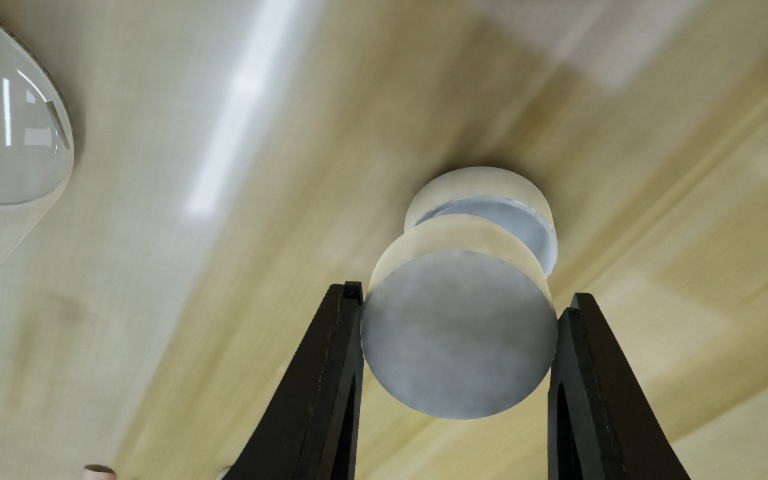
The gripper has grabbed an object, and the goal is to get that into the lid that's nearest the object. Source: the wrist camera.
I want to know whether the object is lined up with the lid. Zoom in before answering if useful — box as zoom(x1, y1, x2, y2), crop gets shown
zoom(260, 80, 660, 480)
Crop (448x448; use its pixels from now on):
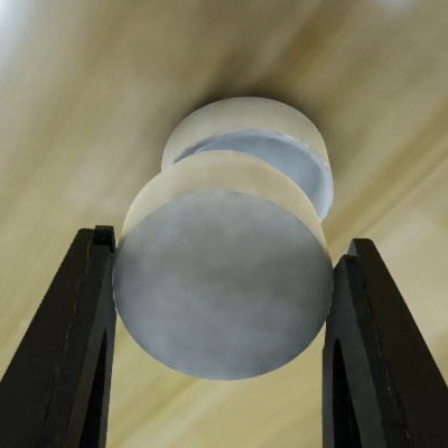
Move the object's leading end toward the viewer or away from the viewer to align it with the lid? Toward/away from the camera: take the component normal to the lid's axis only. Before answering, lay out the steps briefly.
Leading end at [220, 224], lid at [245, 198]
Gap along the axis ≈ 10.1 mm
Pushed straight in, it lands at [219, 187]
Its miss has a component of 12.2 px toward the viewer
Scale that way ≈ 3.78 px/mm
Offset = 12.2 / 3.78 = 3.2 mm
So: away
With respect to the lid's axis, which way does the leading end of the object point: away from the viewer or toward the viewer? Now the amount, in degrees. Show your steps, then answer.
If it were straight, the object would be seen about 45° from end-on
It's seen about 25° from end-on
Its tail end leans 45 - 25 = 20° toward the viewer, so its leading end points away from the viewer
So: away, 20 deg
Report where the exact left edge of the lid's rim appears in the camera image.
[166, 201]
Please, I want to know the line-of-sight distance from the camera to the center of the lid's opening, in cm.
13.9 cm
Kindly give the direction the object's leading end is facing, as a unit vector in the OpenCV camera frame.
[0.11, -0.37, 0.92]
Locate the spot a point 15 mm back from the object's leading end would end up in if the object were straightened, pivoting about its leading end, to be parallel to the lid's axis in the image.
[222, 288]
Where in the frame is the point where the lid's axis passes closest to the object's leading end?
[248, 235]
